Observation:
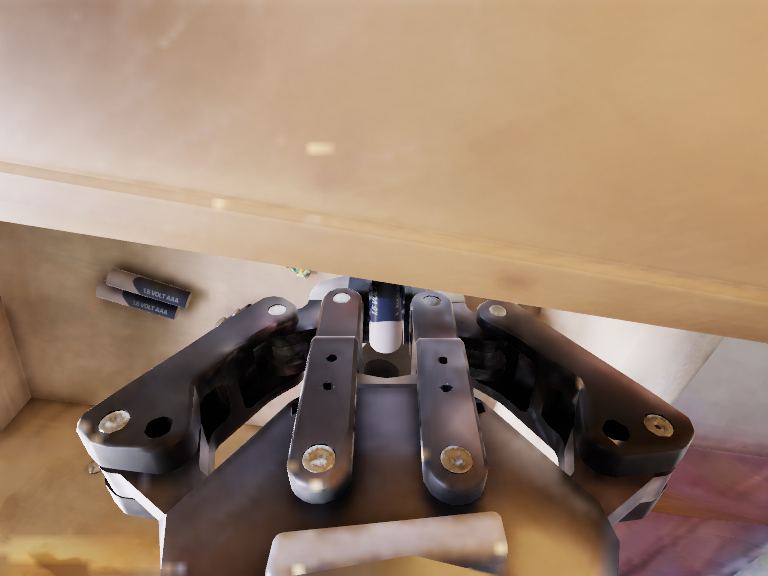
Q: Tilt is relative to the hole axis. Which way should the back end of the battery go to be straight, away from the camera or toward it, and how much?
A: Away from the camera, 10.0 degrees.

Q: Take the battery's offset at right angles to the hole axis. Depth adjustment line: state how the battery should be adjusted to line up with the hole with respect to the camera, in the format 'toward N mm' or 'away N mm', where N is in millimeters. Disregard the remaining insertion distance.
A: toward 6.2 mm

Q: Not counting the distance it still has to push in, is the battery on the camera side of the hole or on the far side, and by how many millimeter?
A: On the far side, 6.2 mm.

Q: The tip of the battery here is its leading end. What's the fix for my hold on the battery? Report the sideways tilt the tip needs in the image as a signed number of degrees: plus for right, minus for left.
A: -6.6°

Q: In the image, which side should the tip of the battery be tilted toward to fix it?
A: Left

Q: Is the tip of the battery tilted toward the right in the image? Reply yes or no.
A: yes
